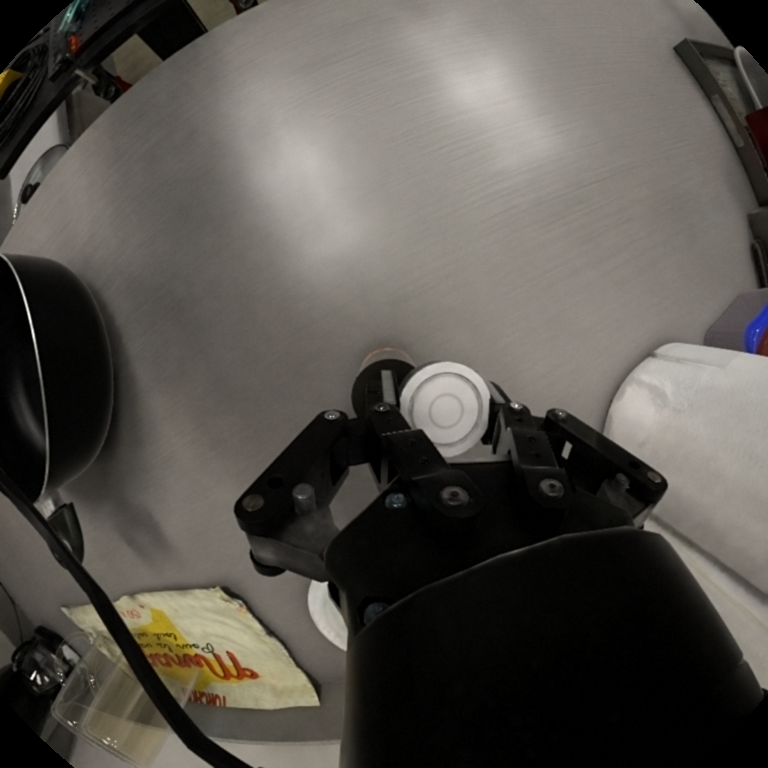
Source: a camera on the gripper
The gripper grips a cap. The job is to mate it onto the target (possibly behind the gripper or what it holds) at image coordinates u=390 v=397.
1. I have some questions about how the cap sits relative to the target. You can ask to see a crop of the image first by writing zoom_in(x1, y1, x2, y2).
zoom_in(280, 250, 580, 550)
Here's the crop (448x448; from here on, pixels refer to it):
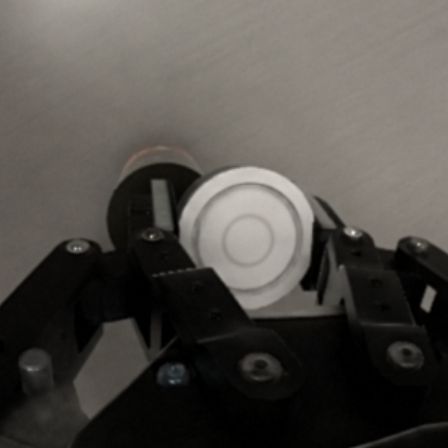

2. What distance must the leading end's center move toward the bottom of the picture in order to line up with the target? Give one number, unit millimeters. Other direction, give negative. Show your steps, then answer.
Leading end at (237, 232), target at (164, 220)
Gap along the axis ≈ 23.8 mm
Pushed straight on, it lands at (226, 214)
Its miss has a component of 5.6 px toward the top of the picture
Scale that way ≈ 2.84 px/mm
Offset = 5.6 / 2.84 = 2.0 mm
So: +2.0

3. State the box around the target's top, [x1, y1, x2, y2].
[106, 162, 222, 275]

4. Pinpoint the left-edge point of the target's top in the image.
(105, 220)

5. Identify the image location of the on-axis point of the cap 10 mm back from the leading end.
(246, 238)

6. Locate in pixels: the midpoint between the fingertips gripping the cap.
(223, 204)

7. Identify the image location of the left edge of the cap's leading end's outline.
(170, 233)

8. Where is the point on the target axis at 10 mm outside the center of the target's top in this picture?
(165, 227)

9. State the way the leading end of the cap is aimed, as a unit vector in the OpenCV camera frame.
[-0.07, -0.13, 0.99]

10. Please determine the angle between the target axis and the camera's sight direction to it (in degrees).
13

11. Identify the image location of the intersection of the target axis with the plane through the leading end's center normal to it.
(166, 238)
